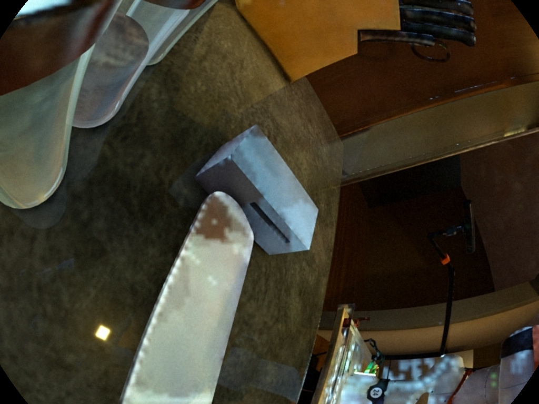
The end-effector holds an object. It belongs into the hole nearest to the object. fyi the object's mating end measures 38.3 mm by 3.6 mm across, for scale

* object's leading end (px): [237, 206]
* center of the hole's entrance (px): [271, 224]
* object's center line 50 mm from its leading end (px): [215, 263]
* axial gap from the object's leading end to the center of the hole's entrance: 2.2 mm
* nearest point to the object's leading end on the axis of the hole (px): [270, 226]
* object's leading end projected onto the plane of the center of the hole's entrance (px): [239, 204]
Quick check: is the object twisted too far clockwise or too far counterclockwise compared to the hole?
clockwise
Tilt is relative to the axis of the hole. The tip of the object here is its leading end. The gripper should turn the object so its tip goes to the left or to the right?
So the tip goes to the right.
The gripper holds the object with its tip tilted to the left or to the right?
The tip is tilted to the left.
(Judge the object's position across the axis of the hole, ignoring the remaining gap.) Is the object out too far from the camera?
No
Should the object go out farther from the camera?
Yes
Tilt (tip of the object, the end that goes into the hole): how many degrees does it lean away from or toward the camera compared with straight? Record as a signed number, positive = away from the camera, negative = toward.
22°
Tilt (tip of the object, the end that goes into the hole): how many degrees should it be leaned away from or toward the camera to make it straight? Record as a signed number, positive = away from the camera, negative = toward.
-22°
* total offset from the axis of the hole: 23.7 mm
